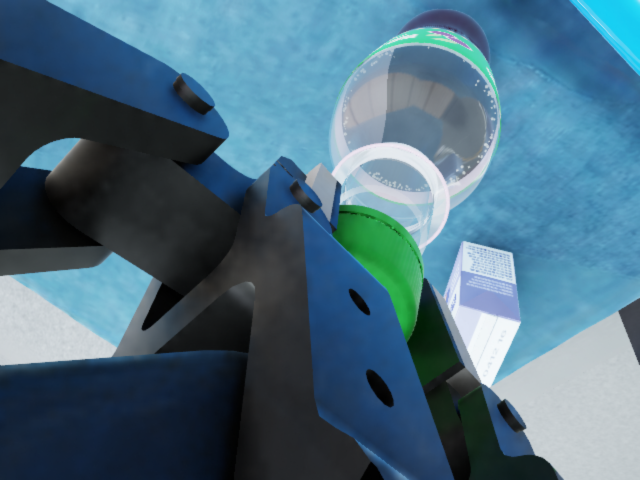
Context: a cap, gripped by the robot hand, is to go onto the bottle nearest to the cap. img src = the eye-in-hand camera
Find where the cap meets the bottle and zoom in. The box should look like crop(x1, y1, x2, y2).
crop(240, 130, 480, 370)
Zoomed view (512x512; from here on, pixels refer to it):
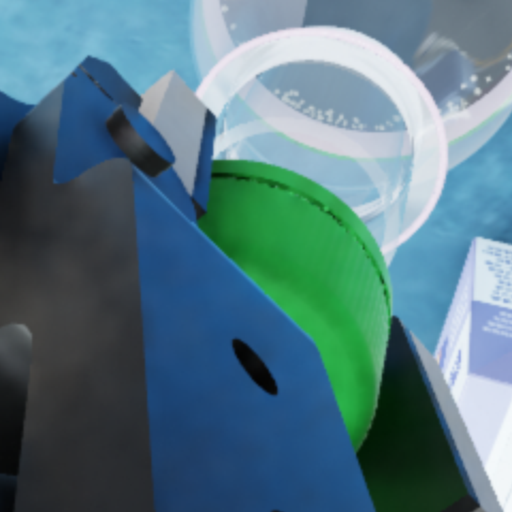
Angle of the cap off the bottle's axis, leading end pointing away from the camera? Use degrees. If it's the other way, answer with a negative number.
2
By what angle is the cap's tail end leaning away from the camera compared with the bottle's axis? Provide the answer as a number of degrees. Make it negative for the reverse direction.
-2
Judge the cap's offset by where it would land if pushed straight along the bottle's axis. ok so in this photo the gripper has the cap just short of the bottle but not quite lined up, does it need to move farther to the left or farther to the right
farther to the right
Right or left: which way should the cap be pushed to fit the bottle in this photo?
It should be pushed to the right.
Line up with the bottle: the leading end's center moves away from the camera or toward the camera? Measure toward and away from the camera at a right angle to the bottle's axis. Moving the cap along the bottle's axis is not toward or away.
Toward
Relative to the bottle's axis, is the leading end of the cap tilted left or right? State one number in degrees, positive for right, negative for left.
-1
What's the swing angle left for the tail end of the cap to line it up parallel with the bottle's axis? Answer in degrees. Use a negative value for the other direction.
1
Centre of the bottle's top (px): (286, 219)
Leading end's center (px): (242, 292)
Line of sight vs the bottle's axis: 31°
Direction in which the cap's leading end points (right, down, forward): [0.25, -0.47, 0.85]
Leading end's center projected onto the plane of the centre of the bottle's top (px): (265, 234)
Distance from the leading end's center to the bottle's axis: 3.3 mm
